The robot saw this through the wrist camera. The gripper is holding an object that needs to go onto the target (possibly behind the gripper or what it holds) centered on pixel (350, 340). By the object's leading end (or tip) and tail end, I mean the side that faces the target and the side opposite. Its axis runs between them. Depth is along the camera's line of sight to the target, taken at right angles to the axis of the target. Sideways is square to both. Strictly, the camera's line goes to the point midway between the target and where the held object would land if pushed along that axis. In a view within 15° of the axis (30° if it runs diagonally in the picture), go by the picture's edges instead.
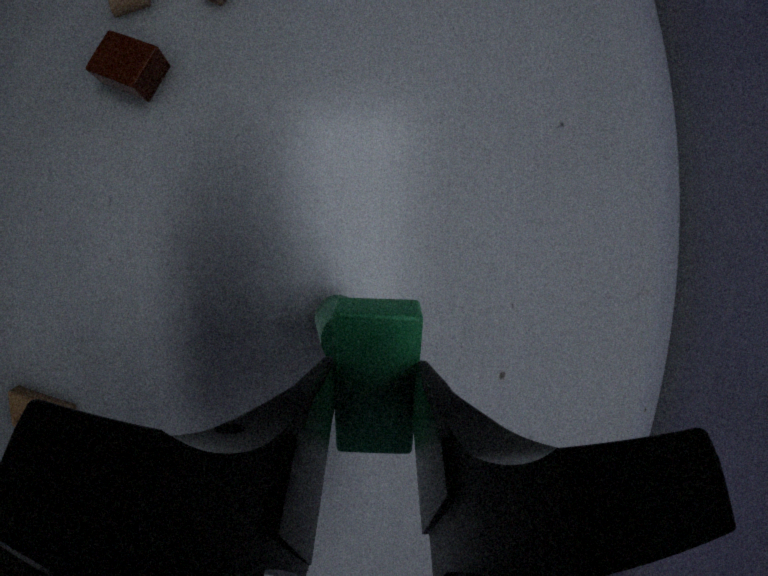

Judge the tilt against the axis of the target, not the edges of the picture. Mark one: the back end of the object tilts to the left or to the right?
left

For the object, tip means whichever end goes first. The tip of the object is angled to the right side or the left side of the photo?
It is angled to the right side.

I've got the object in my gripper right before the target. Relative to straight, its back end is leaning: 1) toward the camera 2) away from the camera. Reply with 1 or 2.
2

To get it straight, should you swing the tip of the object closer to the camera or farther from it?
farther

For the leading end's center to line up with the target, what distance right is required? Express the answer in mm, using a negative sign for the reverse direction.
-3.0

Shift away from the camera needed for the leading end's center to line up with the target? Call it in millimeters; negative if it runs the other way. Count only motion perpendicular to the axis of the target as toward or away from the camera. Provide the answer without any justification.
0.2

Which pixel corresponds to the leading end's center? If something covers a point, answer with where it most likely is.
[376, 369]

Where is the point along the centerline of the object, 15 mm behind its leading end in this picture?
[375, 391]

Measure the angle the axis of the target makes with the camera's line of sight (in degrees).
17°

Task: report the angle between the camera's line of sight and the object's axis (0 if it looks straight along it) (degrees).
31°

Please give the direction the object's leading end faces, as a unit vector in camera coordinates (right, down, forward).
[0.01, -0.33, 0.94]

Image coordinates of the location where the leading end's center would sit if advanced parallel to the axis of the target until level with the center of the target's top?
[355, 336]

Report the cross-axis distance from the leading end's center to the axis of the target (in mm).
3.0 mm
